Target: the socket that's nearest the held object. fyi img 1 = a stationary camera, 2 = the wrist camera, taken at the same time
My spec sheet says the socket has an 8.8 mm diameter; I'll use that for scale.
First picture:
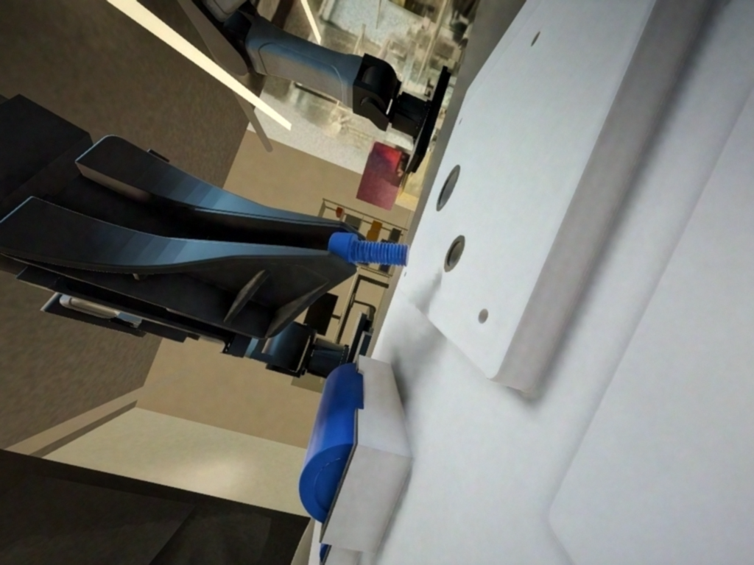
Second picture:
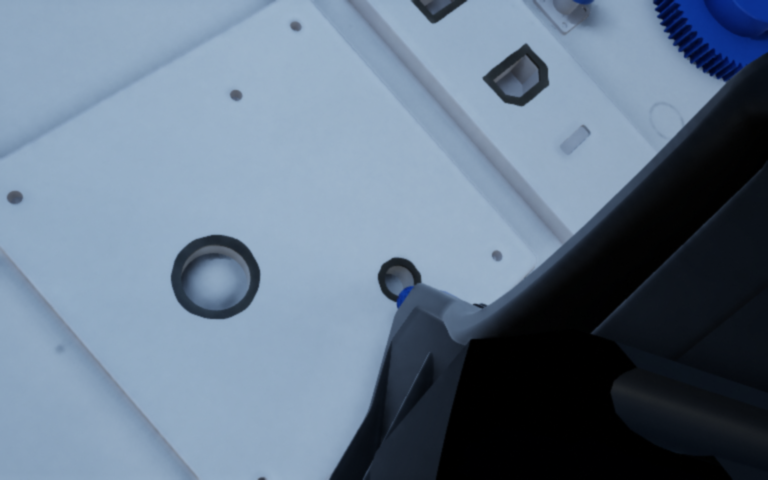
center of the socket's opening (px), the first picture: (453, 253)
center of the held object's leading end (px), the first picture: (407, 255)
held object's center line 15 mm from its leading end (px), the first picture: (367, 252)
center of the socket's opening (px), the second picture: (400, 280)
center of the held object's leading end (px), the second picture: (411, 301)
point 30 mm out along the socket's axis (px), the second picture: (441, 250)
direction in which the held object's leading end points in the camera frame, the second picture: [-0.22, -0.09, 0.97]
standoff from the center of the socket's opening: 13.0 mm
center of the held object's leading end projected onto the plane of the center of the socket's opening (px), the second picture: (395, 311)
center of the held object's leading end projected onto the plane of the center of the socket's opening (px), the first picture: (440, 267)

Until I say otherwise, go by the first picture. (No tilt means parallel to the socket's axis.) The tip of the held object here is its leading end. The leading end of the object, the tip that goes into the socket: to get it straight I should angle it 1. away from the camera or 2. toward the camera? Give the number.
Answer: 1

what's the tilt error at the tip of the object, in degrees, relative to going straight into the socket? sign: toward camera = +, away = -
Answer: +17.7°

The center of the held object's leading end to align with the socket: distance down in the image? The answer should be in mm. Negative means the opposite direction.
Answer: -5.9

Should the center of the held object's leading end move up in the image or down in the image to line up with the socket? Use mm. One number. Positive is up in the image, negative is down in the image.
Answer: 5.9

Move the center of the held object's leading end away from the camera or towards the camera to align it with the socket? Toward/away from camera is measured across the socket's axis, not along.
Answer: towards

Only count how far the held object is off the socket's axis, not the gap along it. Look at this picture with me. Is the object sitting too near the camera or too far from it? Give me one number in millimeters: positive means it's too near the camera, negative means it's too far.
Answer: -6.7 mm

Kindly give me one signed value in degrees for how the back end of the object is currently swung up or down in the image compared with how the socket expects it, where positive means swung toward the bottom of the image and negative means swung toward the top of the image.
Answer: +14.9°

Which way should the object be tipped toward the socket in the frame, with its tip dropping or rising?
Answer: dropping

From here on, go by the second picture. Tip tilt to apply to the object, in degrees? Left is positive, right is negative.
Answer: +3.8°

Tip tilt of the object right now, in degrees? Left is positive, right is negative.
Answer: -3.8°
